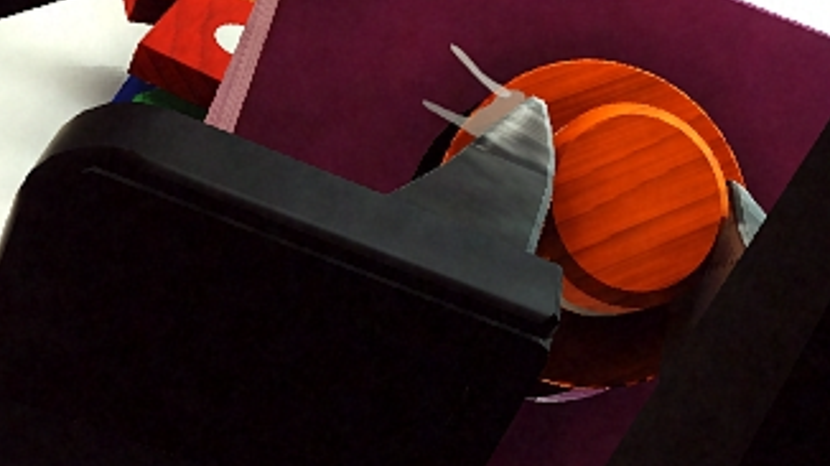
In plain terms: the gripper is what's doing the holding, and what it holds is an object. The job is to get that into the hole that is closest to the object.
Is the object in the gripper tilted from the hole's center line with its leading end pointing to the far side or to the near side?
far side

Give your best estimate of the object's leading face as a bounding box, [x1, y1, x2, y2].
[431, 65, 740, 387]

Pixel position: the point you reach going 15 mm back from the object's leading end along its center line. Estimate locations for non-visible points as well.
(635, 202)

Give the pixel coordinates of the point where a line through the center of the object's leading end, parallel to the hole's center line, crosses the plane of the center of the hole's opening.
(562, 228)

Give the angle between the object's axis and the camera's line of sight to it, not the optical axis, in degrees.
19°

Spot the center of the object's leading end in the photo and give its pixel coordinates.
(591, 222)

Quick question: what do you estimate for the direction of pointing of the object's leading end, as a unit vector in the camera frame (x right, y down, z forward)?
[-0.34, 0.25, 0.91]

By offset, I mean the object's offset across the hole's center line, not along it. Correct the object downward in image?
Yes

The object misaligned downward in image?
No

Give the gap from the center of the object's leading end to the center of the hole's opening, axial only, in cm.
1.01 cm

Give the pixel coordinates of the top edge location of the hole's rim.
(528, 86)

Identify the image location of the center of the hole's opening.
(555, 239)

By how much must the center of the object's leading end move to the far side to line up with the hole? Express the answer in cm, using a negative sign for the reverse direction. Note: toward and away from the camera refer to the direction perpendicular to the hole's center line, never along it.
-0.10

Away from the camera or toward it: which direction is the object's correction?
Toward the camera.

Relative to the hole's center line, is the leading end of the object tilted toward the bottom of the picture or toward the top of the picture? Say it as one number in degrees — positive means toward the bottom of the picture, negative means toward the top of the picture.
4
